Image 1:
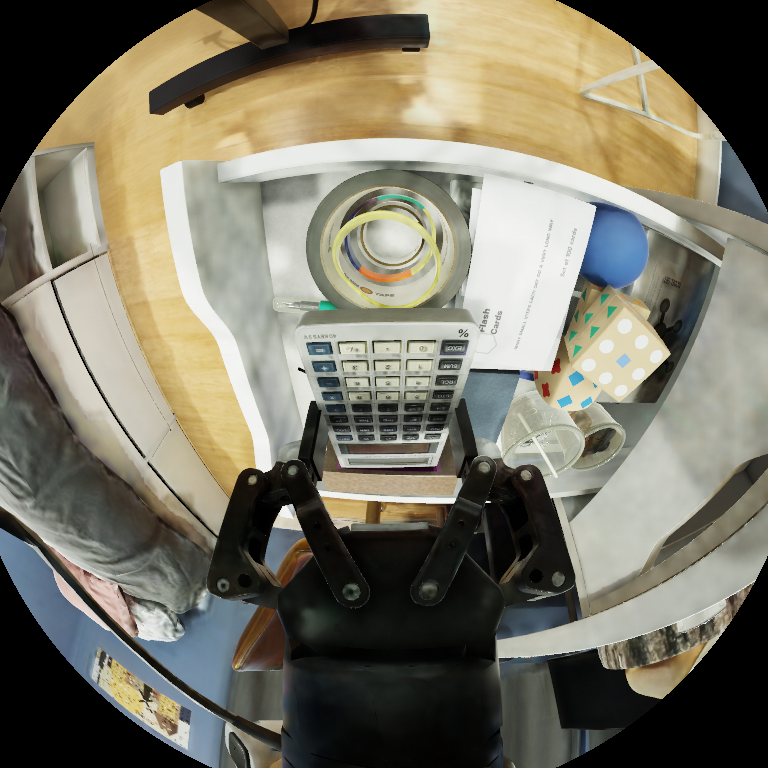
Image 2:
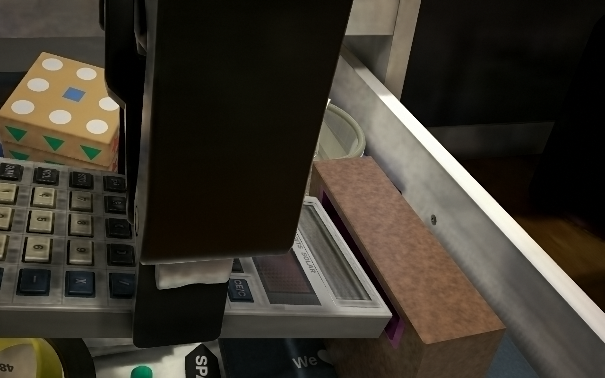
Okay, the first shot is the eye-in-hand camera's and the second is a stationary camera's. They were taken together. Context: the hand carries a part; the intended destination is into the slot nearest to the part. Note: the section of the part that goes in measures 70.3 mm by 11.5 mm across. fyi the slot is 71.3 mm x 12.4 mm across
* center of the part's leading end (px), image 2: (344, 259)
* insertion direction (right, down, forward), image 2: [0.95, -0.09, 0.30]
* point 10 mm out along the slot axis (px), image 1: (389, 455)
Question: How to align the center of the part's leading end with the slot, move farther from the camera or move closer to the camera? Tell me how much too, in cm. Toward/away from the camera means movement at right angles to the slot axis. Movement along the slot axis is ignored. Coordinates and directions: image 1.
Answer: 0.02 cm closer
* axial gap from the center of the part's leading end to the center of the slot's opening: 0.37 cm
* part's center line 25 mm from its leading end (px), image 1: (388, 446)
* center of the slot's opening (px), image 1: (389, 463)
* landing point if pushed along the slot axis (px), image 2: (354, 258)
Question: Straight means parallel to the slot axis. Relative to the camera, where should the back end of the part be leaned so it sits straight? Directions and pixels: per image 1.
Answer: Away from the camera
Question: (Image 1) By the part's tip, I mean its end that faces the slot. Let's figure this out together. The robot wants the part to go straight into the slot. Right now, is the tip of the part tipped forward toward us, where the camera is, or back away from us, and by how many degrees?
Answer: Back away from us, 15 degrees.
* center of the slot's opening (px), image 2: (353, 257)
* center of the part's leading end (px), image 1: (388, 460)
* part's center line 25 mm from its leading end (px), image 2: (282, 255)
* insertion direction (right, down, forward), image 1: [0.01, 0.79, 0.61]
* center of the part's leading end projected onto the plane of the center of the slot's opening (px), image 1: (388, 463)
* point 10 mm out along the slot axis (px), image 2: (328, 261)
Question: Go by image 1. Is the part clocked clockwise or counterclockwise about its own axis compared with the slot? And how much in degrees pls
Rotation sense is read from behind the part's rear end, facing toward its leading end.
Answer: 3° counterclockwise
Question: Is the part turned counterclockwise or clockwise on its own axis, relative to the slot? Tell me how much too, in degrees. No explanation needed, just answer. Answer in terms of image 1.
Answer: 3° counterclockwise
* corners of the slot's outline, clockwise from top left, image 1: (343, 455), (435, 458), (436, 471), (340, 468)
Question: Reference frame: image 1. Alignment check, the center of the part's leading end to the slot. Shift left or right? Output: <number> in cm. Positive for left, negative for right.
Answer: -0.02
